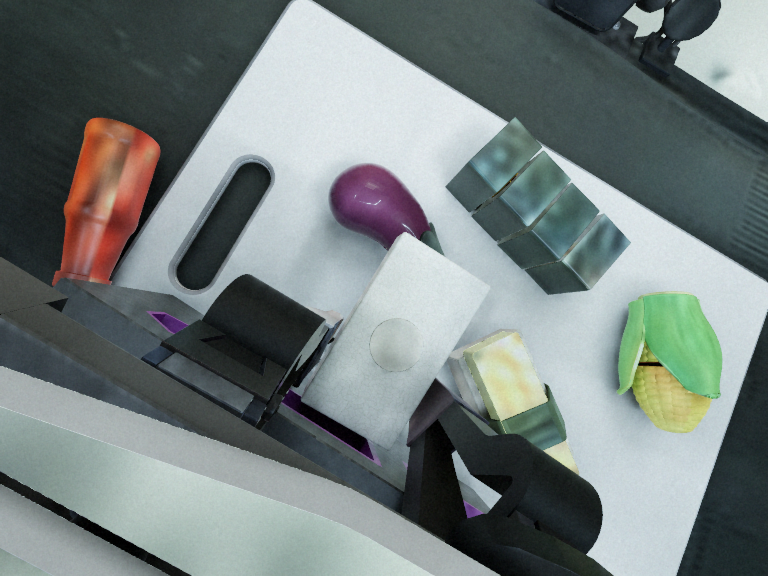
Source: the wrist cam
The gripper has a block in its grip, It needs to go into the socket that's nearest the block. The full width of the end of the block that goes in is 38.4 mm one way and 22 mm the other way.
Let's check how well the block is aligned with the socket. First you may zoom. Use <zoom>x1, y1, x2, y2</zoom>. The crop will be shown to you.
<zoom>170, 210, 490, 530</zoom>
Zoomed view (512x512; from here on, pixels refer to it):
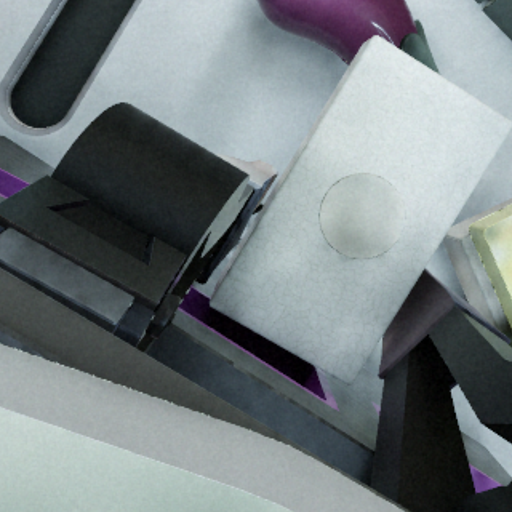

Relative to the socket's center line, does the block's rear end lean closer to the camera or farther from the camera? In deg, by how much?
closer, 9.9°

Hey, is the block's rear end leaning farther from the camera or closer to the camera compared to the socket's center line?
closer

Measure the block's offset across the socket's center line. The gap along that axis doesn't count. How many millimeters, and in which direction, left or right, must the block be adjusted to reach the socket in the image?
5.3 mm, left

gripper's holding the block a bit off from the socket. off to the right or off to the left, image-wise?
to the right

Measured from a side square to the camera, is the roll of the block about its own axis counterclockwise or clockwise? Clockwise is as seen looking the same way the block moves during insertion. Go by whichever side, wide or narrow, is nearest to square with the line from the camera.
counterclockwise

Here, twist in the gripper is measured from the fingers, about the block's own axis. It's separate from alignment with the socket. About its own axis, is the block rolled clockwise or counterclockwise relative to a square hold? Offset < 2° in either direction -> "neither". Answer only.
neither

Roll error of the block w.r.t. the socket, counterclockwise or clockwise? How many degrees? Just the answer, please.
counterclockwise, 0.5°

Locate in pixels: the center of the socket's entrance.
(249, 337)

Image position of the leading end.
(281, 328)

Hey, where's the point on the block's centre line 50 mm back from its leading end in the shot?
(388, 155)

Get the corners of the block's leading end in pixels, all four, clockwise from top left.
(219, 275), (344, 347), (351, 388), (206, 306)

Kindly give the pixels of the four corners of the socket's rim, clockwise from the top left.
(183, 281), (314, 366), (327, 401), (170, 301)

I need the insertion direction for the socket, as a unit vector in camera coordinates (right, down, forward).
[-0.55, 0.82, -0.16]

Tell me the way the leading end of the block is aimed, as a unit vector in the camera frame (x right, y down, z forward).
[-0.53, 0.85, 0.01]
